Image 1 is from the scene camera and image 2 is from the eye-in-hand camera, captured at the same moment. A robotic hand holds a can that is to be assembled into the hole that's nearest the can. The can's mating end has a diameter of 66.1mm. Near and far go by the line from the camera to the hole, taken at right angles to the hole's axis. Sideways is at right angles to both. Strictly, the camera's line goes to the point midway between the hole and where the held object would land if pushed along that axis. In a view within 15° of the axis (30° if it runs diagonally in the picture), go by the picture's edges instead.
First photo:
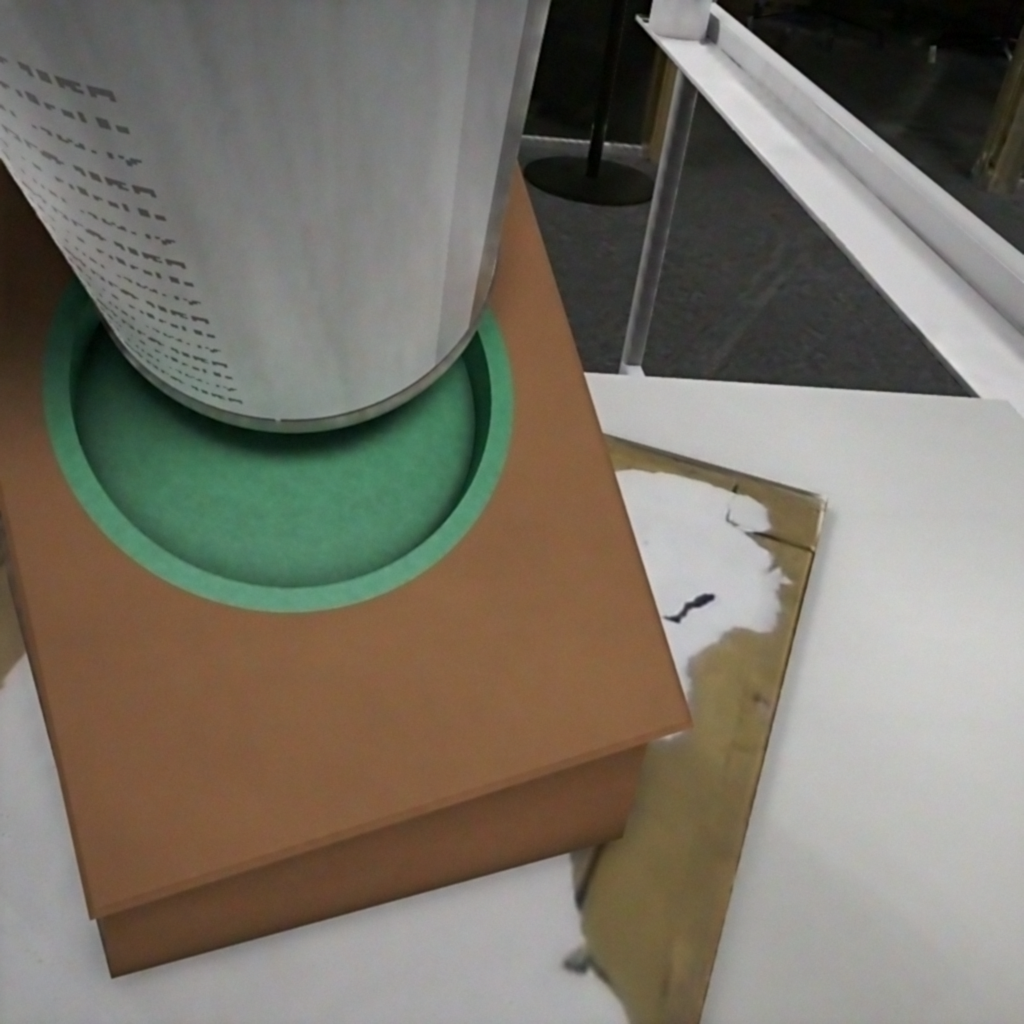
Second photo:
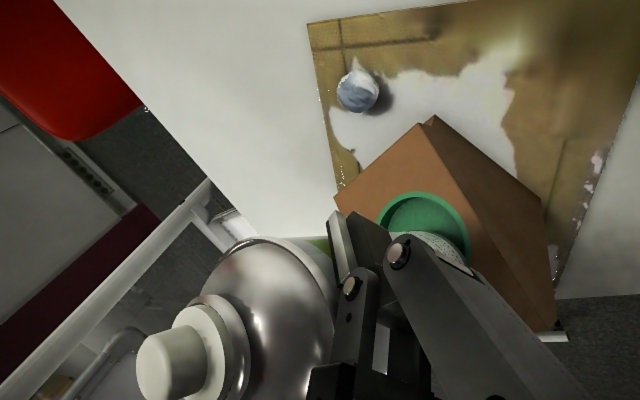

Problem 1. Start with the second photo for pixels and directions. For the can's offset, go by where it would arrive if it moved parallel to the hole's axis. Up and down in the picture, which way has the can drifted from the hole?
Down
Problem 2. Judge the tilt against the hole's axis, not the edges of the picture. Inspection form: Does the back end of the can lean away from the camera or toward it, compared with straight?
The back end leans 9.4° toward the camera.
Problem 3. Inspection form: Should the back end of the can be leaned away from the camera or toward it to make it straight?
The back end should be leaned 9.4° away from the camera.
